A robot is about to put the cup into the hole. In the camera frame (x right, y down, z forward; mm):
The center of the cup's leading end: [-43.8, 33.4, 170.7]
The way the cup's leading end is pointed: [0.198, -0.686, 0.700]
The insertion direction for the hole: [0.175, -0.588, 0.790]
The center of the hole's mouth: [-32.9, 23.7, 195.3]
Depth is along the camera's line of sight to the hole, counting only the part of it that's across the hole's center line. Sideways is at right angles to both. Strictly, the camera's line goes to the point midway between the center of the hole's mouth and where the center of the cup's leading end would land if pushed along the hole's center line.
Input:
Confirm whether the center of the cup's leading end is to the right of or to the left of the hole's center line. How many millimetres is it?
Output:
8.6 mm left
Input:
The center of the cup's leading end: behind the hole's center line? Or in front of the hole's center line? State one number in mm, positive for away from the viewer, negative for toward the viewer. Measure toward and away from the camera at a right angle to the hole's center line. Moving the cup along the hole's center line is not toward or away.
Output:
-3.7
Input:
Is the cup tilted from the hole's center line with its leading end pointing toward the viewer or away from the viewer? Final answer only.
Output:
toward
